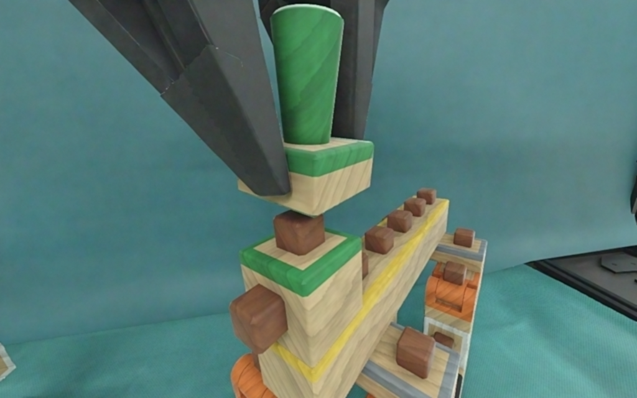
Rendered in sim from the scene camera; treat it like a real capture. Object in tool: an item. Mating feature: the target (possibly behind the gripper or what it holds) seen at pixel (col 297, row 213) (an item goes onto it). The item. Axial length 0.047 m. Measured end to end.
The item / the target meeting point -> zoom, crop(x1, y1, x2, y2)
crop(170, 0, 400, 230)
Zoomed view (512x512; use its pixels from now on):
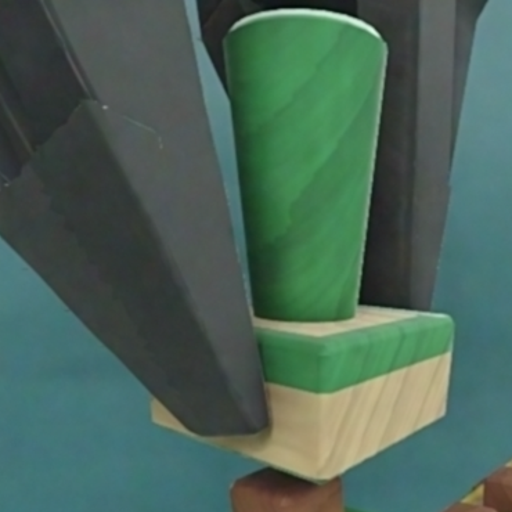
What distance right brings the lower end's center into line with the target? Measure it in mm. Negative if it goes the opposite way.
-3.6
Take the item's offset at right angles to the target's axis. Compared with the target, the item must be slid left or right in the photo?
Left
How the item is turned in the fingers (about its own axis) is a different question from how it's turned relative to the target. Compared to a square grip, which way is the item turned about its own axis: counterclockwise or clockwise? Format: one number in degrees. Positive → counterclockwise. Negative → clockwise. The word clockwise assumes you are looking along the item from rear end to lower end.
+2
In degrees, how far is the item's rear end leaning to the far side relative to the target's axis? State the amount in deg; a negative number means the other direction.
-5
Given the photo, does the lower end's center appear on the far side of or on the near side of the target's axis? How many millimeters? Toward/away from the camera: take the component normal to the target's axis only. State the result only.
0.6 mm to the far side
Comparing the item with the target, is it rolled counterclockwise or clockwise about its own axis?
counterclockwise
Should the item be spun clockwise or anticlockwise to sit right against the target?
clockwise
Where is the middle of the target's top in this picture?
(285, 474)
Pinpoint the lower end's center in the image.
(303, 423)
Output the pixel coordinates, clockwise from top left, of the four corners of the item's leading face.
(148, 427), (292, 383), (447, 419), (323, 490)
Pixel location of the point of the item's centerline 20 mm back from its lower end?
(304, 283)
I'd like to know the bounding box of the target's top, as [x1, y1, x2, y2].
[225, 456, 343, 497]
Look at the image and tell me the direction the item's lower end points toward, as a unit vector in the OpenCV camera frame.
[-0.02, 0.93, 0.37]
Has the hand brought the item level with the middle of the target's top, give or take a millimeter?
no
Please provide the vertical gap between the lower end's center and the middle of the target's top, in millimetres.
7.6
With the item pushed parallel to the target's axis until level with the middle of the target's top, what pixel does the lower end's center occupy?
(308, 470)
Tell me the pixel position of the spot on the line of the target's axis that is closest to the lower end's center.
(280, 426)
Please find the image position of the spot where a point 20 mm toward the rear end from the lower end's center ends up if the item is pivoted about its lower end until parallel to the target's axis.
(291, 283)
